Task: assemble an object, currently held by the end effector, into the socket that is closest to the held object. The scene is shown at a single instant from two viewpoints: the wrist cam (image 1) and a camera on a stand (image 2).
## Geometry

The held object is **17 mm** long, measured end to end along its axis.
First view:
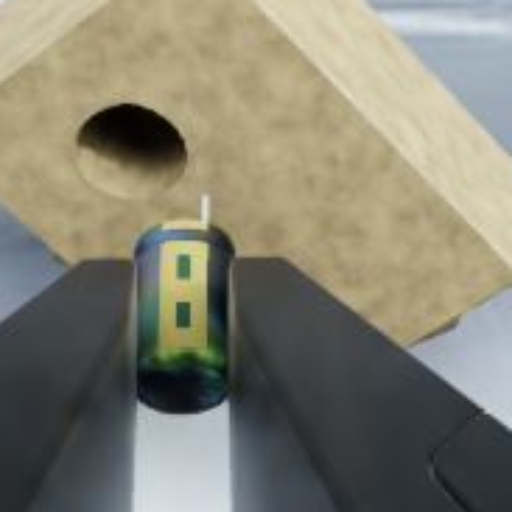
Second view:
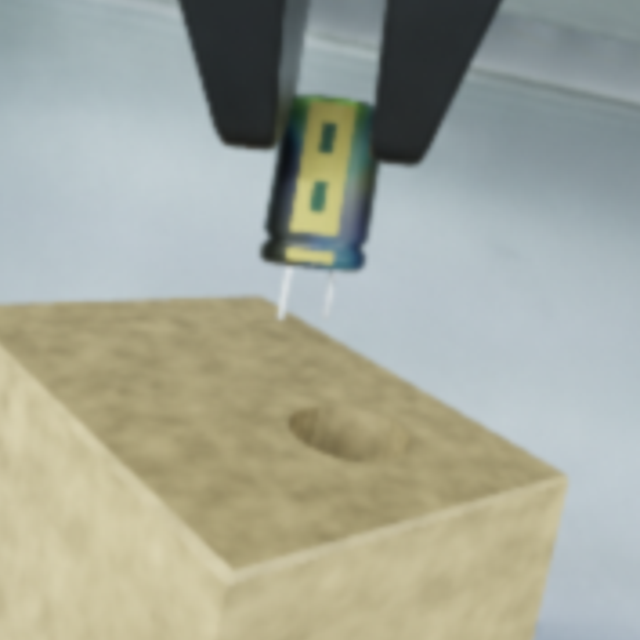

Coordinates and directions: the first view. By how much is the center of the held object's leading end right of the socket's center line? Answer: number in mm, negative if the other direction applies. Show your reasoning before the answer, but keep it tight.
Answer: Leading end at (185, 210), socket at (130, 152)
Gap along the axis ≈ 7.9 mm
Pushed straight in, it lands at (194, 155)
Its miss has a component of 63.9 px right
Scale that way ≈ 11.47 px/mm
Offset = 63.9 / 11.47 = 5.6 mm
Answer: 5.6
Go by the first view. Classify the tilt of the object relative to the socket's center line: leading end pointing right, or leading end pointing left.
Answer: left
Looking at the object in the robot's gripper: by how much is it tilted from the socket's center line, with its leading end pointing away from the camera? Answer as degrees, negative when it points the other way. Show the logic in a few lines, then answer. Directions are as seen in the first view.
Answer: If it were straight, the object would be seen about 38° from end-on
It's seen about 49° from end-on
Its back end leans 49 - 38 = 11° farther from the camera, so its leading end points closer to the camera
Answer: -11
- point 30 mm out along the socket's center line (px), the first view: (73, 396)
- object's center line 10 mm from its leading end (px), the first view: (183, 307)
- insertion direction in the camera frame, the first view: [0.02, -0.50, 0.87]
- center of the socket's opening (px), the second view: (350, 432)
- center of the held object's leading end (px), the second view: (303, 320)
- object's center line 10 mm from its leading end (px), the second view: (323, 193)
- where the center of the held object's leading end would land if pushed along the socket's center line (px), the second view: (280, 419)
